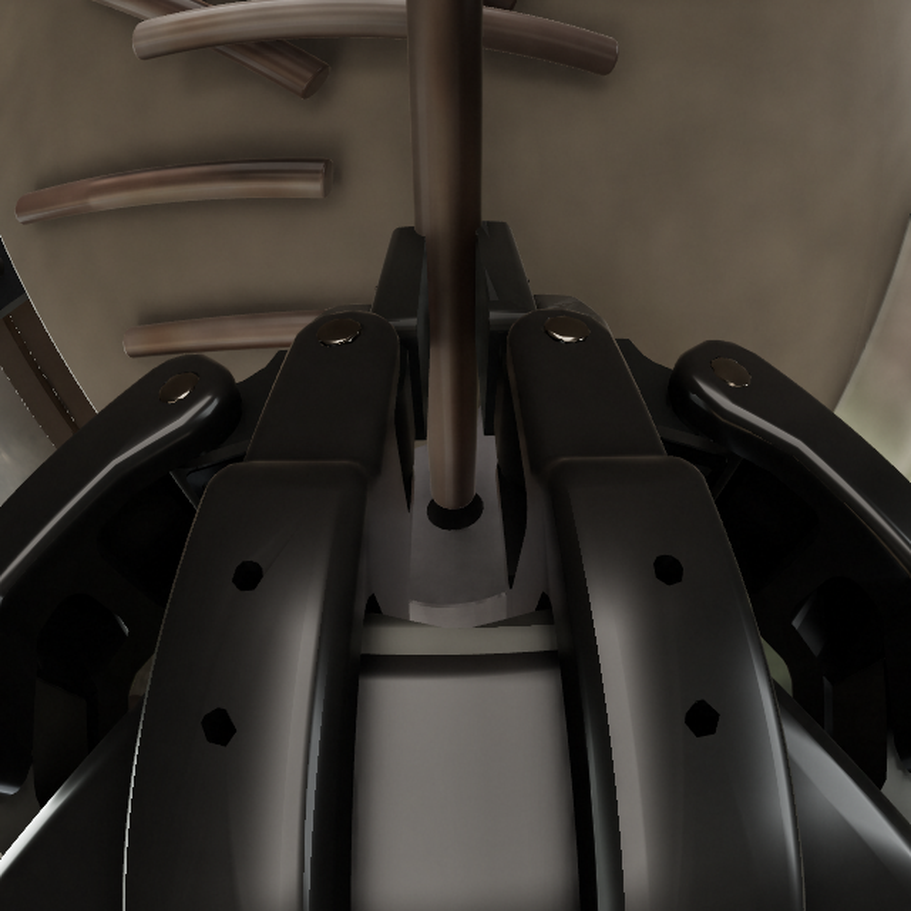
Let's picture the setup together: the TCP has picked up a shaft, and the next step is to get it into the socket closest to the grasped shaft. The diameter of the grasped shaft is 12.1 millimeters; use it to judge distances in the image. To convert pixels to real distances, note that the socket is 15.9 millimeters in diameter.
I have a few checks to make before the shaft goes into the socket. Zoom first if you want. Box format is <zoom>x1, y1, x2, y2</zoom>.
<zoom>370, 350, 570, 550</zoom>
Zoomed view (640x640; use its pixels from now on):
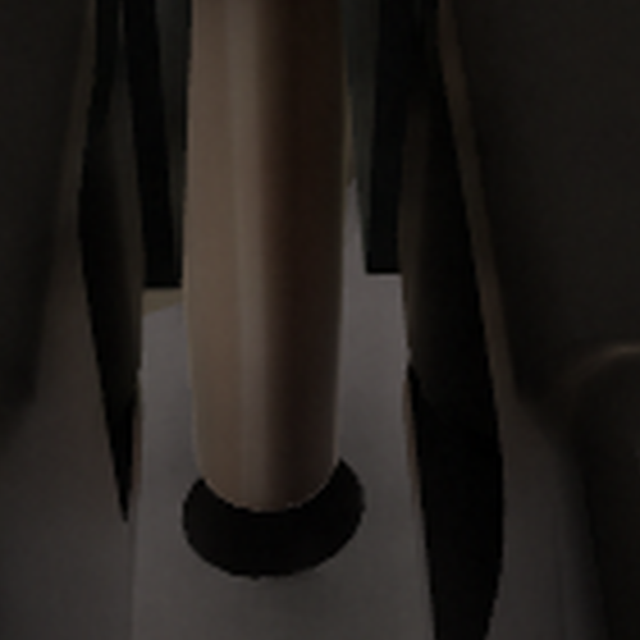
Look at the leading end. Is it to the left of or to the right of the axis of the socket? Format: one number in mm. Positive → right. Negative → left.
0
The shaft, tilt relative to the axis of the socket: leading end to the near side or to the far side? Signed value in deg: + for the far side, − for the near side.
4
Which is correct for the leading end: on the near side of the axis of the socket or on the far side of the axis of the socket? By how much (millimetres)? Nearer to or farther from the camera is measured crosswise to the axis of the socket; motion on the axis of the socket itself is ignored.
far side, 2 mm
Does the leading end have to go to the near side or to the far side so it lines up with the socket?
near side
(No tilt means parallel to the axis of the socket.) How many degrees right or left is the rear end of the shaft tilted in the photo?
7° right.
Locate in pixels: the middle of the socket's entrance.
(272, 507)
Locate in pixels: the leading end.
(266, 461)
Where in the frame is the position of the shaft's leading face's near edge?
(277, 515)
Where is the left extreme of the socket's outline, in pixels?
(181, 525)
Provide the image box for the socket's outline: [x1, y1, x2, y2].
[182, 442, 363, 578]
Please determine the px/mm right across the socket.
11.5
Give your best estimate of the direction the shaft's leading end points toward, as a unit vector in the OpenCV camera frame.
[0.01, 0.72, 0.69]
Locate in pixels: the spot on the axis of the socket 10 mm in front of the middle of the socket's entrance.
(256, 426)
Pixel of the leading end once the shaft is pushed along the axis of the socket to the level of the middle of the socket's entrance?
(273, 493)
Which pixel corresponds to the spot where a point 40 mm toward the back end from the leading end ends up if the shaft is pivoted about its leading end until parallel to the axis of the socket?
(187, 56)
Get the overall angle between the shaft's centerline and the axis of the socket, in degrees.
8 degrees
